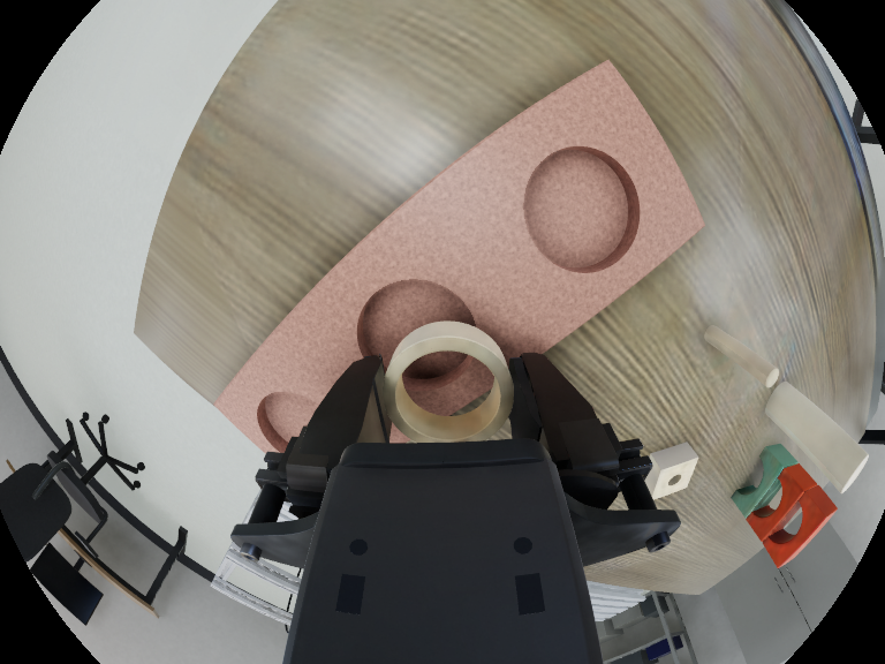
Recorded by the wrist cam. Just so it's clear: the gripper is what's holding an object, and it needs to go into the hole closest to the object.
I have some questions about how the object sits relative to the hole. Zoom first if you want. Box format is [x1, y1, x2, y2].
[280, 230, 560, 510]
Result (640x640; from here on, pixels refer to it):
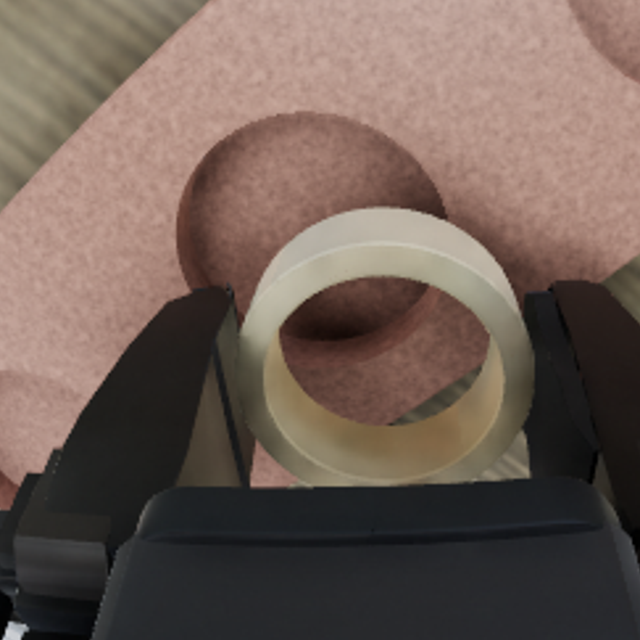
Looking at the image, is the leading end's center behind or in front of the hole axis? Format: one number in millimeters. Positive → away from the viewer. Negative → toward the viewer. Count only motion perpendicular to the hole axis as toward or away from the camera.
7
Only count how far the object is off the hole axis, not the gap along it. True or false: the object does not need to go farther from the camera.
True
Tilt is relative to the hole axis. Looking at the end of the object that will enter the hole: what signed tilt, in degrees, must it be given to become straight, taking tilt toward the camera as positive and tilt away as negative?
3°
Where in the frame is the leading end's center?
(385, 335)
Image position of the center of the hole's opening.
(311, 249)
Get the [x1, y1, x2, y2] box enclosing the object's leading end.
[251, 205, 518, 446]
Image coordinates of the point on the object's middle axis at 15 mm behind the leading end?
(384, 387)
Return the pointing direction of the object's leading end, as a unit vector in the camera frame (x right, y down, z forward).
[0.02, -0.33, 0.94]
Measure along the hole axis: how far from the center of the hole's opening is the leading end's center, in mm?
12 mm
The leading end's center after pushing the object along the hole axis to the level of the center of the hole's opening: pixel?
(386, 299)
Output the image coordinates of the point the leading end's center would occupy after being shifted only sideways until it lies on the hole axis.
(303, 281)
